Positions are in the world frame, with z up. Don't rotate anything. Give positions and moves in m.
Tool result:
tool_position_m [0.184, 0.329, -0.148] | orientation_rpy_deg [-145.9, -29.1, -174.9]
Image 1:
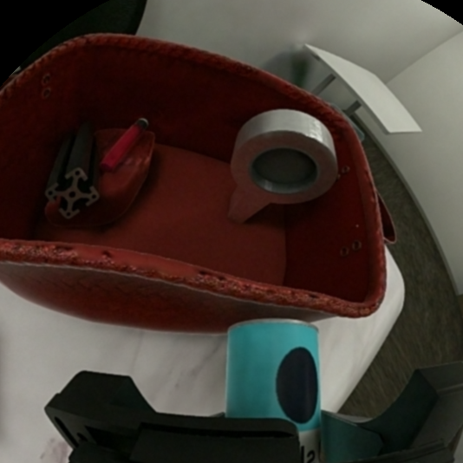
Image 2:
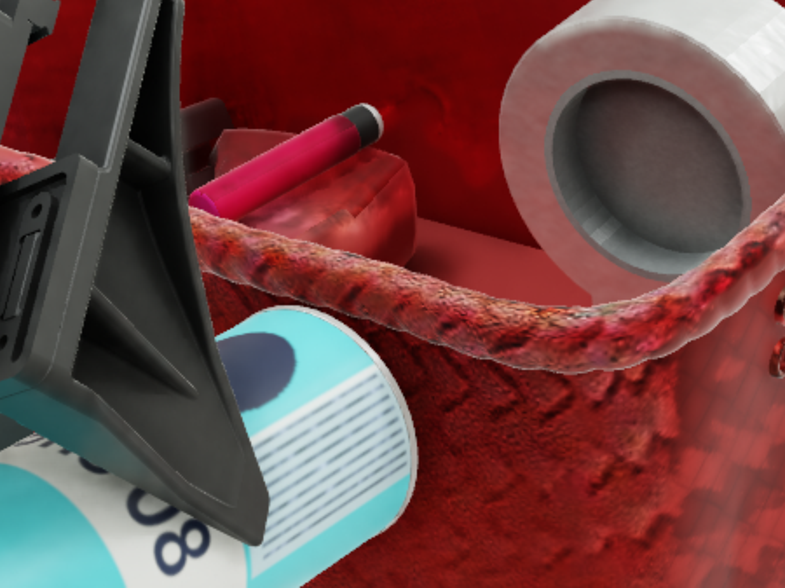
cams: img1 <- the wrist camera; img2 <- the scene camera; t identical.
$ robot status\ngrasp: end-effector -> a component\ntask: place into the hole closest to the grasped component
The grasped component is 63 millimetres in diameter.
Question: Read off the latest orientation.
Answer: [-145.9, -29.1, -174.9]
